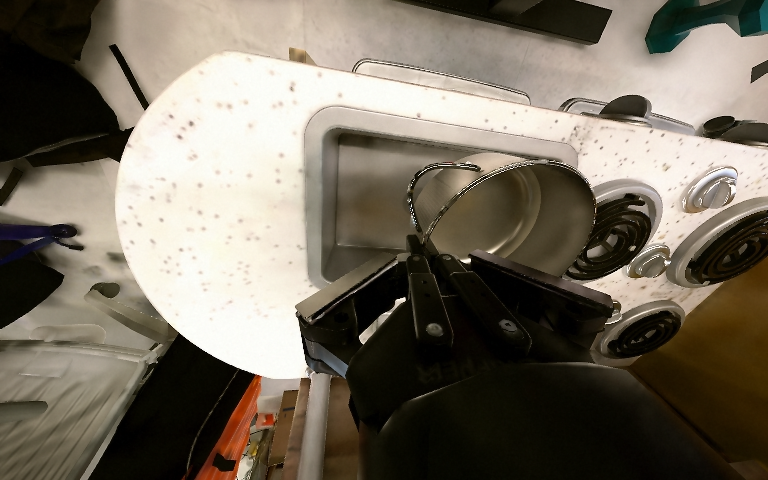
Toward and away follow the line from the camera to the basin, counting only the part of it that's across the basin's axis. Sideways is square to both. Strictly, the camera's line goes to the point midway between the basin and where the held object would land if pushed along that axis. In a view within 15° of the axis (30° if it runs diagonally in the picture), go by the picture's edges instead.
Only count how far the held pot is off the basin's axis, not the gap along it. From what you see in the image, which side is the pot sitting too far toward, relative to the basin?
The right
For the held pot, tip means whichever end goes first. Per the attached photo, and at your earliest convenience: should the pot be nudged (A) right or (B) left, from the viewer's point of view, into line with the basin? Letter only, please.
B
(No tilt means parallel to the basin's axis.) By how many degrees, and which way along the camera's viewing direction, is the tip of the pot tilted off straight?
2° toward the camera
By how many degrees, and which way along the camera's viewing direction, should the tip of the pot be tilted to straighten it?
2° away from the camera
